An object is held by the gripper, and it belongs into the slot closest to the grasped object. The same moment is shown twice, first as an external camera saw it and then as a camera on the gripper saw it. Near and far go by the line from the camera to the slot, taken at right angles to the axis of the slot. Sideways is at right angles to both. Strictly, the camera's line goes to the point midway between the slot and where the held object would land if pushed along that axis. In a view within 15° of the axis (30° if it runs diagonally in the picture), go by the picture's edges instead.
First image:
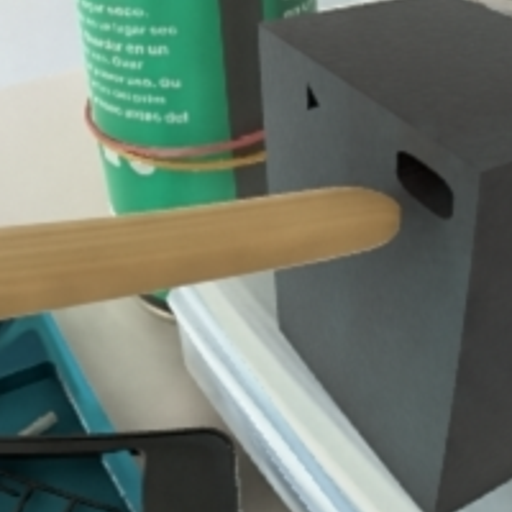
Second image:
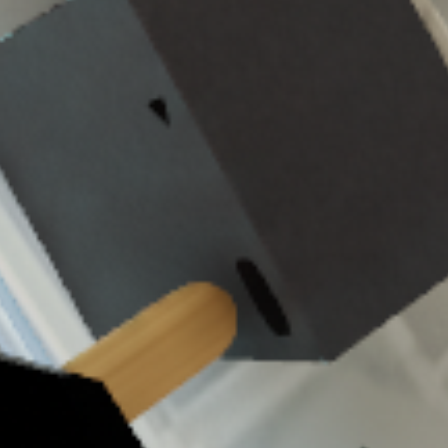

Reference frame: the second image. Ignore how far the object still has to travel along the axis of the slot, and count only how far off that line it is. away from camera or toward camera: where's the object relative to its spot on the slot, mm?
away from camera, 2.7 mm

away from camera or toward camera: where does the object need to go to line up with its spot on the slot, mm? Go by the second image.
toward camera, 2.7 mm

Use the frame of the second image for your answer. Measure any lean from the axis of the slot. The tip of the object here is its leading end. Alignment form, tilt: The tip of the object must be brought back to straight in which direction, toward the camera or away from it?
The tip must be brought back 8° toward the camera.

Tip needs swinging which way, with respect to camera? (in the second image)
Toward the camera.

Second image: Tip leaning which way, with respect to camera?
Away from the camera.

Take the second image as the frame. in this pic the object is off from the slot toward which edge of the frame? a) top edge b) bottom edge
a

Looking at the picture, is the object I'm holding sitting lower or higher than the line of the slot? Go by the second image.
higher

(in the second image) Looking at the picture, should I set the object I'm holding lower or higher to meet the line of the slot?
lower
